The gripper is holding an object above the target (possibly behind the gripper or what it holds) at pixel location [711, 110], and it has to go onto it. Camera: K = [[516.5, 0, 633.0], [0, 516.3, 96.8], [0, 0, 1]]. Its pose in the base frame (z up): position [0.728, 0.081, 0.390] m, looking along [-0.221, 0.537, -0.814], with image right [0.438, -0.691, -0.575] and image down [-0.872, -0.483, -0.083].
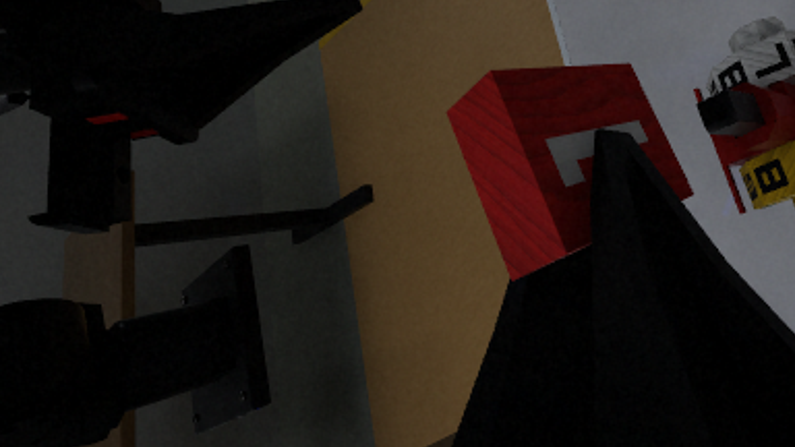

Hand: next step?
Tilt the object's tail end 10 degrees up in the image, pivoting on its leading end. Turn it 8 degrees clockwise, as seen from its tail end. Shift the object 11.1 mm up in the image and 4.1 mm towards the camera. Then push it straight on.
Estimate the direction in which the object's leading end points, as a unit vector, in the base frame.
[0.16, 0.06, -0.99]
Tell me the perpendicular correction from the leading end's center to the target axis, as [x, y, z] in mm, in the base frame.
[11.8, 1.3, 0.0]
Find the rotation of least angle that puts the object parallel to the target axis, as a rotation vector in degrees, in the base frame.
[-3, 9, 0]
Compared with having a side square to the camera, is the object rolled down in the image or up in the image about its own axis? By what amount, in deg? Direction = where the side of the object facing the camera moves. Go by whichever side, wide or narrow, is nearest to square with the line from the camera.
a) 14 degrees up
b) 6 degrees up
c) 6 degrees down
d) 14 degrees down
a
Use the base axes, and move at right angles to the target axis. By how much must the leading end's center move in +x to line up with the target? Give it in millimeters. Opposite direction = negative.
11.8
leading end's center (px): (637, 141)
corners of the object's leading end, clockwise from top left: (587, 94), (630, 62), (695, 194), (644, 219)
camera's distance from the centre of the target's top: 17.4 cm
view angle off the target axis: 27 degrees
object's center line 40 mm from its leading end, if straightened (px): (533, 138)
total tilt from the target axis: 10 degrees
